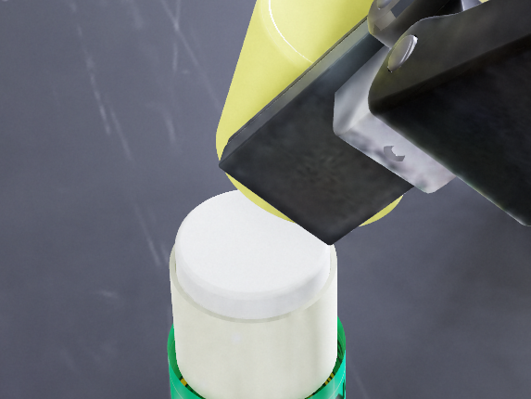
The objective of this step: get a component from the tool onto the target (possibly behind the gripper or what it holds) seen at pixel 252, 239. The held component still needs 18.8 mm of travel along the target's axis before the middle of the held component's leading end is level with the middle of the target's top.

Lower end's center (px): (312, 156)
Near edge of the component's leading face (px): (314, 228)
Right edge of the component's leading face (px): (407, 170)
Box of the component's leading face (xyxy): [215, 87, 406, 229]
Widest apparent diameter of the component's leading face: 197 px
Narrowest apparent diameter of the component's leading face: 134 px
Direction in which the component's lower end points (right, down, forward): [-0.22, 0.69, 0.68]
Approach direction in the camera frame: [0.02, 0.73, 0.68]
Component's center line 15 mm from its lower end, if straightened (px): (311, 82)
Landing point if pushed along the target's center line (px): (313, 242)
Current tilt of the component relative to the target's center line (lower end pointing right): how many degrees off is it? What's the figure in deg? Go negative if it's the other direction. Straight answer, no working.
-14
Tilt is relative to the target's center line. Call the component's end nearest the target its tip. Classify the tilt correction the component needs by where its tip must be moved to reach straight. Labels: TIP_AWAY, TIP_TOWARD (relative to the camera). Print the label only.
TIP_TOWARD
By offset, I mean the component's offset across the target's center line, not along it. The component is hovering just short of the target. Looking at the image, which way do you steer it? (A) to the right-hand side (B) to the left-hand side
B
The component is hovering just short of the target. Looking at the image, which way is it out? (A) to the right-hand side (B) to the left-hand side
A
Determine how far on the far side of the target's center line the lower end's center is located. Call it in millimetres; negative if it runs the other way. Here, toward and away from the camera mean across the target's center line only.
-1
